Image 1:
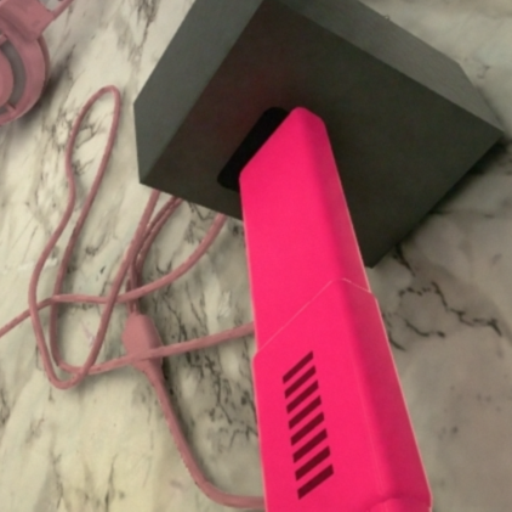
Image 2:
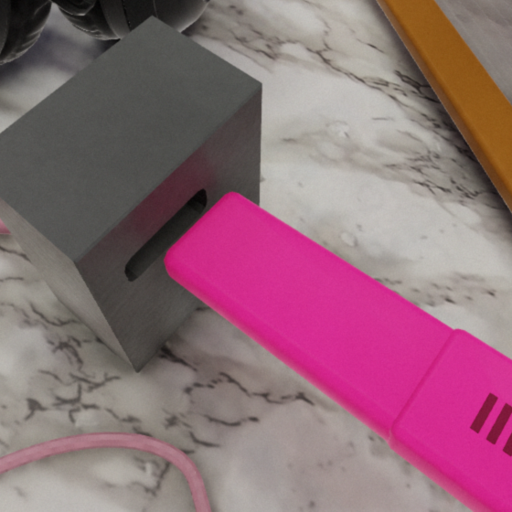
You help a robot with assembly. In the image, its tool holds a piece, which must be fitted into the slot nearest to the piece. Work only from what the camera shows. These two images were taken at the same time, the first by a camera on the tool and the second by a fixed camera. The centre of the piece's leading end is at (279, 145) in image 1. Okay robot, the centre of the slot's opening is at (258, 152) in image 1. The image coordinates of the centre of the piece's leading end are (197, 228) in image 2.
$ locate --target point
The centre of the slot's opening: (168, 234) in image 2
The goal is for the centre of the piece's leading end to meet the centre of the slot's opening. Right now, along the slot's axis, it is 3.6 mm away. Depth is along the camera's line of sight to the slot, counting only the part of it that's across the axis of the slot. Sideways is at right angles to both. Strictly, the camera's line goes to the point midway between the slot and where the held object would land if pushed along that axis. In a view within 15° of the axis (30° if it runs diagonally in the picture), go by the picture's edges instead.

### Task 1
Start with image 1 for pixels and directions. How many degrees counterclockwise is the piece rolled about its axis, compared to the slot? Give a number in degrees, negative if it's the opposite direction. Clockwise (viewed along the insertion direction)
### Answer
-4
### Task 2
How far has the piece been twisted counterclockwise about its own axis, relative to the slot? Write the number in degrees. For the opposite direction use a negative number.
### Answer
-4
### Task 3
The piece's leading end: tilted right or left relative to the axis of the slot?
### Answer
Right
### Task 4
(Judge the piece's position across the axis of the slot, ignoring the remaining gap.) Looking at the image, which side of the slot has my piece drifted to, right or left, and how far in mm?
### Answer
Right, 5 mm
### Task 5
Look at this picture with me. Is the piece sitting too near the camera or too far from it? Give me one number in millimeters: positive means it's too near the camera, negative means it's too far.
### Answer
+3 mm
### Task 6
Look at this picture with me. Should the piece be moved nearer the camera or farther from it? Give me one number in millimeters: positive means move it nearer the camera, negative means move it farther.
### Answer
-3 mm
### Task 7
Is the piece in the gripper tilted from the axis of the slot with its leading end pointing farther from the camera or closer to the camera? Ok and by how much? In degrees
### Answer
5 deg farther
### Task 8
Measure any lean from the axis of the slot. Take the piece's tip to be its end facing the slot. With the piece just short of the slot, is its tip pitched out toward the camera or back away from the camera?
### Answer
Back away from the camera
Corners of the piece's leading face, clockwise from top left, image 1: (297, 100), (324, 118), (263, 187), (237, 172)
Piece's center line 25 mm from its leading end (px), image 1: (291, 210)
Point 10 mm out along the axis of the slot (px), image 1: (265, 177)
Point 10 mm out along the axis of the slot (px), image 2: (199, 259)
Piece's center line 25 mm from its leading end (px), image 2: (281, 286)
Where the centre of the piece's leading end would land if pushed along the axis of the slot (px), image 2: (186, 220)
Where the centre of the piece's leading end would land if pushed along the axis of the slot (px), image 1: (277, 137)
